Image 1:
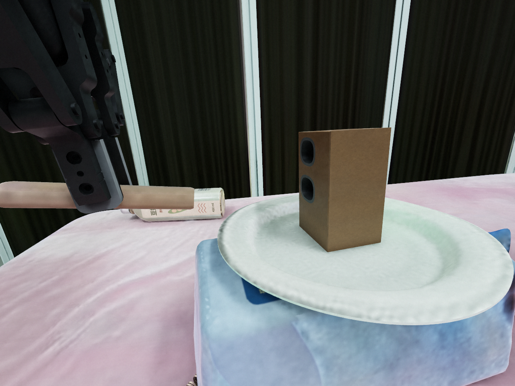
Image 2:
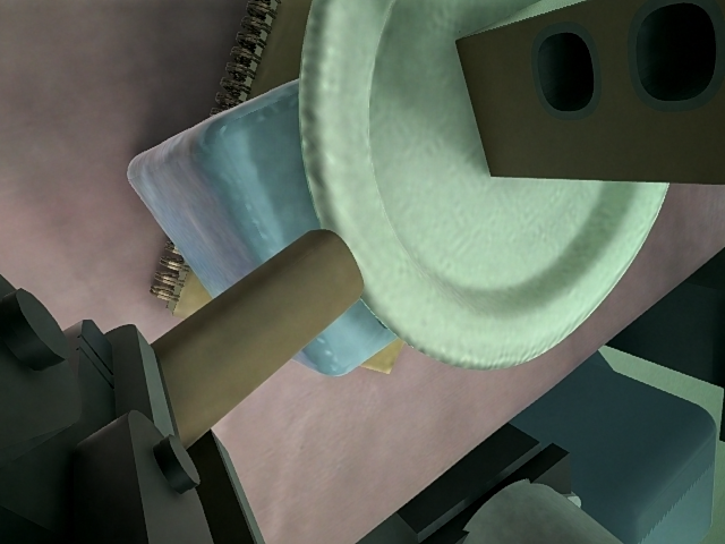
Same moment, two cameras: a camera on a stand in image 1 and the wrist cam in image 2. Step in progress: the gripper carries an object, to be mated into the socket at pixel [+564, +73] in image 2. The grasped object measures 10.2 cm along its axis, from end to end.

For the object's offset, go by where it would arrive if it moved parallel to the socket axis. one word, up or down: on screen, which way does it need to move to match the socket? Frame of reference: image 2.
up

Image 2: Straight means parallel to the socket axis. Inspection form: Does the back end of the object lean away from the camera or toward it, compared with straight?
The back end leans 8° toward the camera.

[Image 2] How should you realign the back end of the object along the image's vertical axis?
Tilt it up

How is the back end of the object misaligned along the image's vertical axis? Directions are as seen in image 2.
Tilted down

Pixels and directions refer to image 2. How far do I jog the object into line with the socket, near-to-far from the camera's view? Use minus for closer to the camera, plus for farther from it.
+1.6 mm

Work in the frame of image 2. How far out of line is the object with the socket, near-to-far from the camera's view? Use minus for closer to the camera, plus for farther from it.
-1.6 mm
